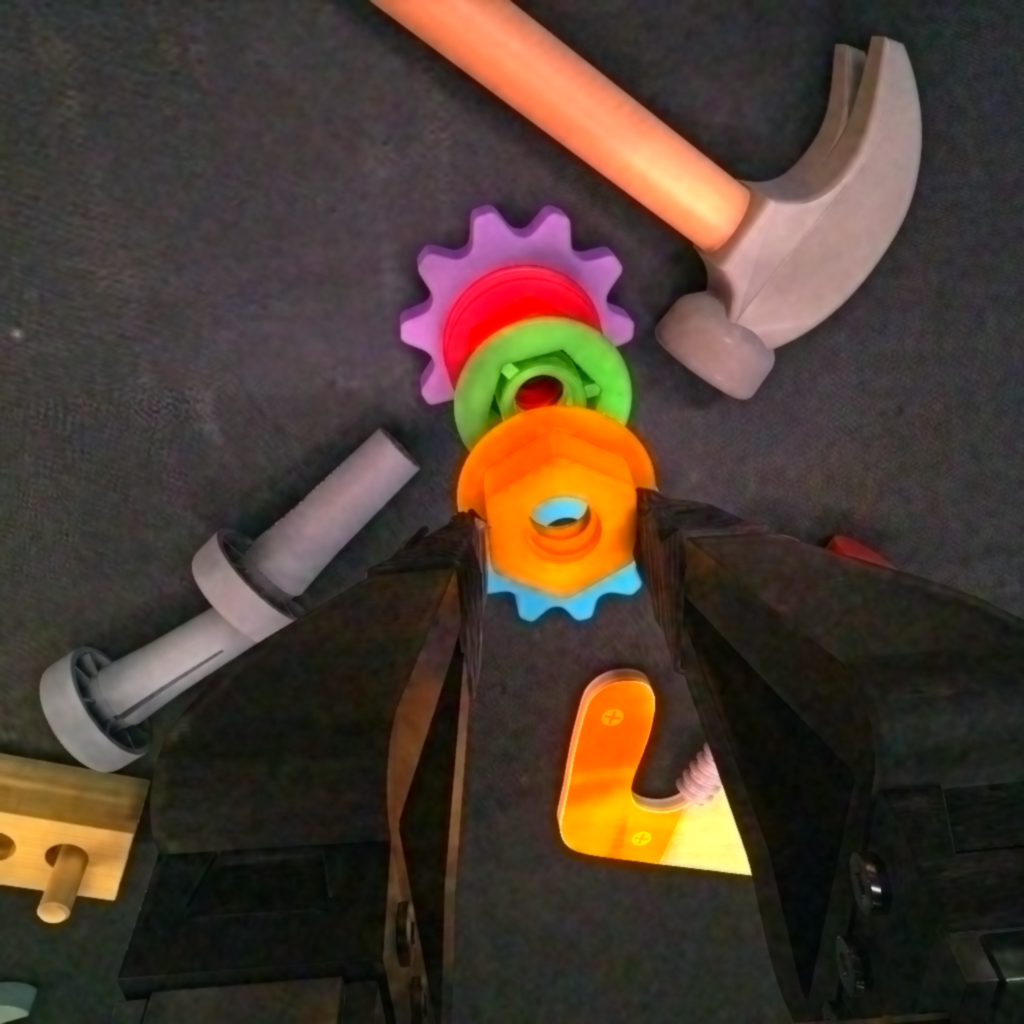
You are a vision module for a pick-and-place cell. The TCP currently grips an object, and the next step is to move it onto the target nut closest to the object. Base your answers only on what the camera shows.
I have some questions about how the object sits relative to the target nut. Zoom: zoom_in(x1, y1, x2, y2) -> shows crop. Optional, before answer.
zoom_in(410, 320, 800, 710)
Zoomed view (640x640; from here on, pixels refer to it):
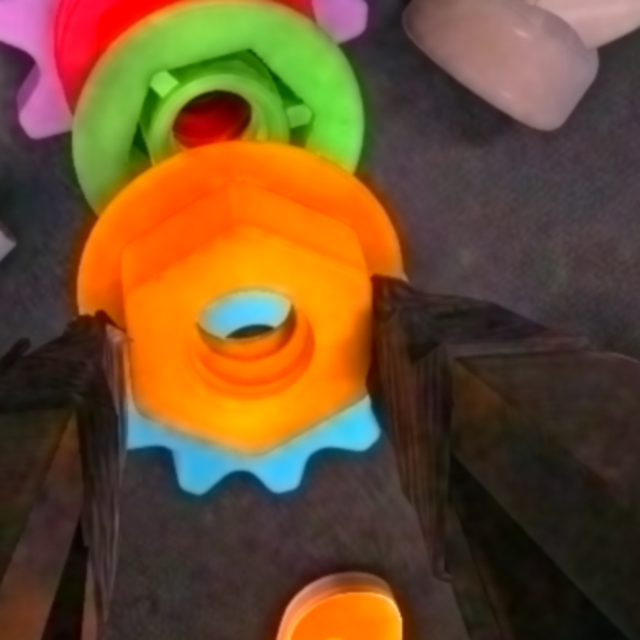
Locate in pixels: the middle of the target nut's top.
[220, 141]
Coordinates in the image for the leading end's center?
[239, 285]
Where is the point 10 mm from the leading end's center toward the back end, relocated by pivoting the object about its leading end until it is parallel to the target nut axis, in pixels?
[255, 333]
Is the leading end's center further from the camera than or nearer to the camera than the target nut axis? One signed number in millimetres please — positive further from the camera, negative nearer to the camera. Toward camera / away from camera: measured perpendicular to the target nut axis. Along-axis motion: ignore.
6
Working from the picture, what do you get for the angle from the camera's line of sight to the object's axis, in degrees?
30
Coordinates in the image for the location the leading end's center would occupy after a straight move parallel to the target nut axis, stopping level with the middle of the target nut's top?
[210, 196]
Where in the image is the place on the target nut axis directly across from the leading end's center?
[252, 225]
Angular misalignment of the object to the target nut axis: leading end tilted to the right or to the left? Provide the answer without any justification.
Right
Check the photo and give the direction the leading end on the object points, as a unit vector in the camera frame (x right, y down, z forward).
[-0.04, -0.52, 0.86]
